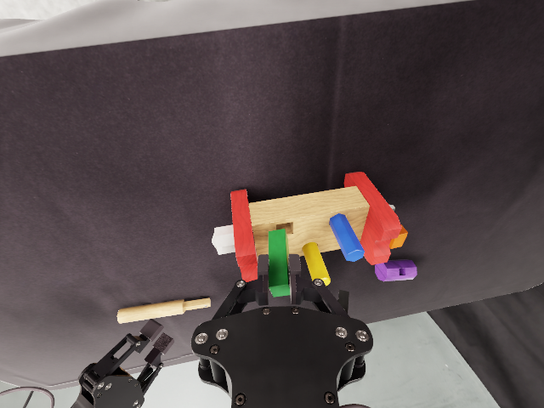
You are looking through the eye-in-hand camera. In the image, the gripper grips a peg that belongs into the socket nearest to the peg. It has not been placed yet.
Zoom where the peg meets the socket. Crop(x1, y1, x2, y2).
crop(230, 210, 330, 310)
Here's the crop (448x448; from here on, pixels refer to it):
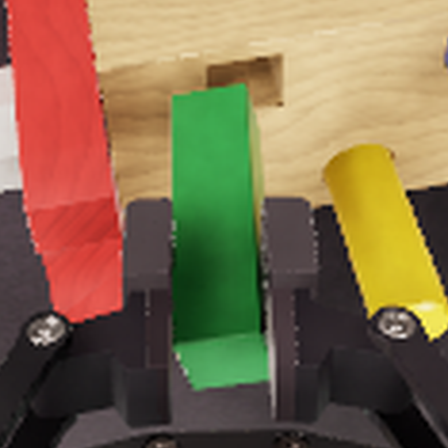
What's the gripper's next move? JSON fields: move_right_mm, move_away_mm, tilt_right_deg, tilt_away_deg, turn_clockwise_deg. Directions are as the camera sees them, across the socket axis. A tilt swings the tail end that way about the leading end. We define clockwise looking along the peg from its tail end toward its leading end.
{"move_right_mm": 6.9, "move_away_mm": 2.7, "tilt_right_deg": 9, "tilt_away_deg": 2, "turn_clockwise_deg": 10}
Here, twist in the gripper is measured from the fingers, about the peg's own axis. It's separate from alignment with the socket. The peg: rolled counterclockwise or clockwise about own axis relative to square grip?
counterclockwise
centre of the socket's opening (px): (245, 86)
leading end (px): (215, 110)
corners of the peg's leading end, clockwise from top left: (169, 92), (245, 79), (260, 128), (187, 140)
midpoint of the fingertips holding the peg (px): (217, 240)
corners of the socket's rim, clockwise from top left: (205, 67), (282, 54), (283, 105), (209, 117)
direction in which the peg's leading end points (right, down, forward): [-0.01, -0.67, 0.74]
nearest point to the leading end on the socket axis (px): (251, 110)
